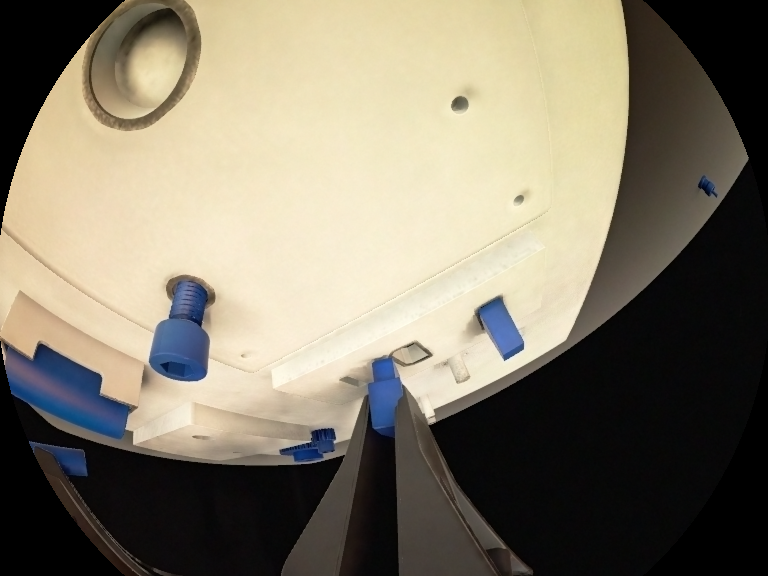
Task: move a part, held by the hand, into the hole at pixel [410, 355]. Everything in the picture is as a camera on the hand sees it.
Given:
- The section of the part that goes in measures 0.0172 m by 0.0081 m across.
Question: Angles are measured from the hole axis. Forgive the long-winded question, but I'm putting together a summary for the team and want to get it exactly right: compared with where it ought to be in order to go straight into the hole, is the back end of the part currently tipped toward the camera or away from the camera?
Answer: Toward

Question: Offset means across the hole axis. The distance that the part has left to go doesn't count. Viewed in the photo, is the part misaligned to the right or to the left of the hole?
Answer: Left

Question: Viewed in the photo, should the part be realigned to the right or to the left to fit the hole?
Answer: Right

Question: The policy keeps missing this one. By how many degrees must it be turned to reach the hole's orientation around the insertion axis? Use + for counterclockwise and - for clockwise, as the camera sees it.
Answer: 16°

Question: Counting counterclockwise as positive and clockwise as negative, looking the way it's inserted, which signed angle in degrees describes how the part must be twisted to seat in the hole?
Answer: 16°

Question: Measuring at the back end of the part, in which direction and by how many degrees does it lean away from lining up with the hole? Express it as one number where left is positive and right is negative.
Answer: +7°

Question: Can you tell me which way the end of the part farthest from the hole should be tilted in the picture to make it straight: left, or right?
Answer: Right

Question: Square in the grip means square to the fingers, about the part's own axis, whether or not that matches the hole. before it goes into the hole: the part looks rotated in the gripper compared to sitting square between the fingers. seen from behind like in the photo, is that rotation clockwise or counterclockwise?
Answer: clockwise

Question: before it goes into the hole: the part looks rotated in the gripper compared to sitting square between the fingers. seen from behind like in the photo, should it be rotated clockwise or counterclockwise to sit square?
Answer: counterclockwise

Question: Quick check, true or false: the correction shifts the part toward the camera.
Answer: False

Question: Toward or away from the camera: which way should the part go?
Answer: Away from the camera
